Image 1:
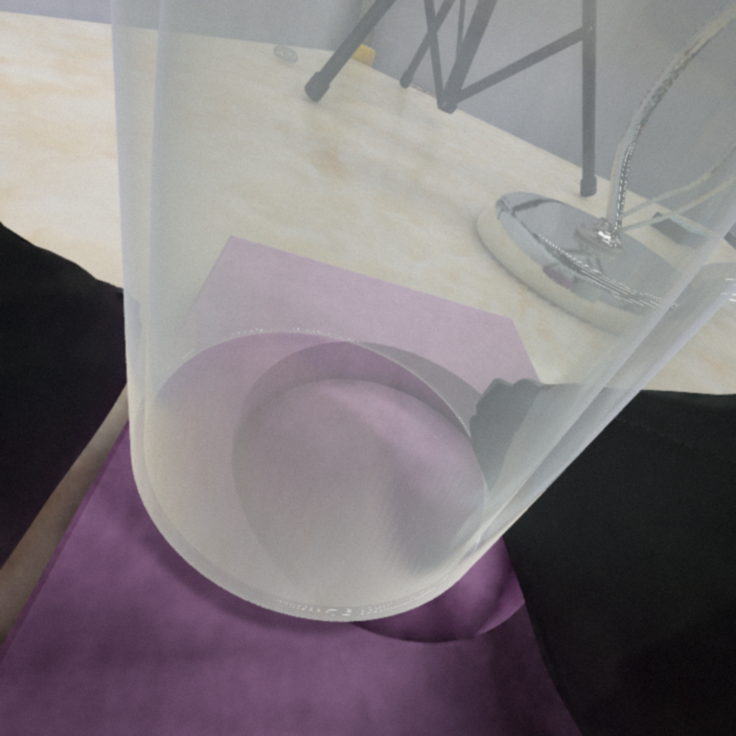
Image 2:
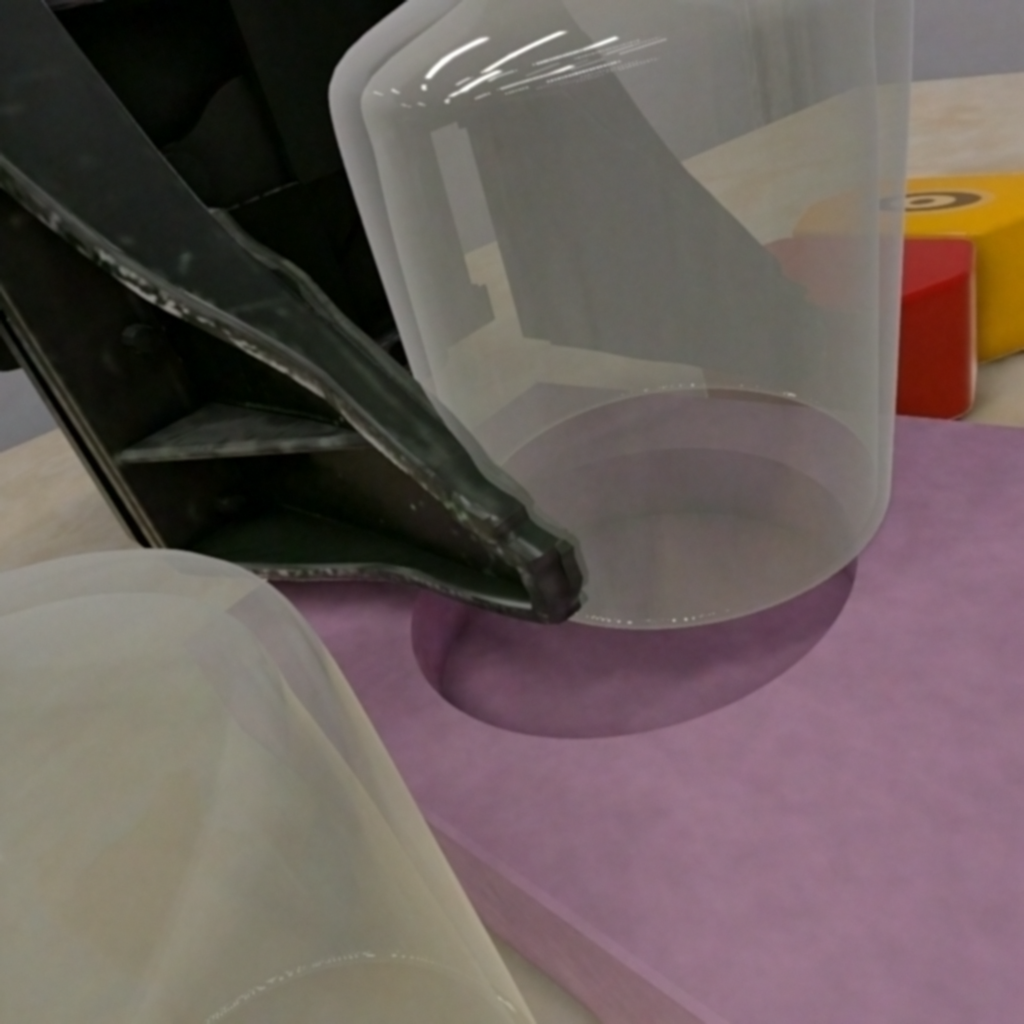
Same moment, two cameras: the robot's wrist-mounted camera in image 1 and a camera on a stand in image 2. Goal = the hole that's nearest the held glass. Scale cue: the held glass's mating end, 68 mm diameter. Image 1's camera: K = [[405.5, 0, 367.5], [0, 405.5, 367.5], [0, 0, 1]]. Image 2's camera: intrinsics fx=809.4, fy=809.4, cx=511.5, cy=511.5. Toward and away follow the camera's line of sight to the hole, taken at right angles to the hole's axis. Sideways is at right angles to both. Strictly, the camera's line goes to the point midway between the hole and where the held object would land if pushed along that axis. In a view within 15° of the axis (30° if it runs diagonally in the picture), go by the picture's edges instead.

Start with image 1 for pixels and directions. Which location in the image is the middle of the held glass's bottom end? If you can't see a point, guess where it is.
(331, 430)
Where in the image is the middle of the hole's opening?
(401, 451)
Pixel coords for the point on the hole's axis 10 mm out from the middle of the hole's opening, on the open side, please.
(420, 423)
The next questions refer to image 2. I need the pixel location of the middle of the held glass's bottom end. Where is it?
(665, 485)
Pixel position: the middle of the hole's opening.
(618, 564)
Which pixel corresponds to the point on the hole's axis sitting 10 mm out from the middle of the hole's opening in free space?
(603, 512)
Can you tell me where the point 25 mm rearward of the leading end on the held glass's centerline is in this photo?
(645, 348)
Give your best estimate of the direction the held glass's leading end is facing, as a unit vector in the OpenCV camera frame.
[0.22, 0.80, 0.56]
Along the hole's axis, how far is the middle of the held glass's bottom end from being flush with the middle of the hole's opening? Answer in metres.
0.004 m
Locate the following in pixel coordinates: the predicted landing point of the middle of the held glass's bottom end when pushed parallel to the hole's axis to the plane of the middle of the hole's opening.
(669, 504)
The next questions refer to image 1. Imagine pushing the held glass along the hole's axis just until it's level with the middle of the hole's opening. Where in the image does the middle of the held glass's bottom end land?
(326, 442)
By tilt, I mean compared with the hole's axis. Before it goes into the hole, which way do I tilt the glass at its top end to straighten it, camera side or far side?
Camera side
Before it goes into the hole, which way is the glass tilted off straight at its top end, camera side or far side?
Far side
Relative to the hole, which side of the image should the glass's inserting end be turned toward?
Left
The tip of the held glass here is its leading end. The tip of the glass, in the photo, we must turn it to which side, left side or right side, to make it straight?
left
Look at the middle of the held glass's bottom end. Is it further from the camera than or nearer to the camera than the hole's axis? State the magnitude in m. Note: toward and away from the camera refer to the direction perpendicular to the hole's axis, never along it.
0.008 m nearer
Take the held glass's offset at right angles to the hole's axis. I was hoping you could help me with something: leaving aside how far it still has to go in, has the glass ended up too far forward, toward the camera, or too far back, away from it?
forward
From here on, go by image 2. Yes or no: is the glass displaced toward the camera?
No
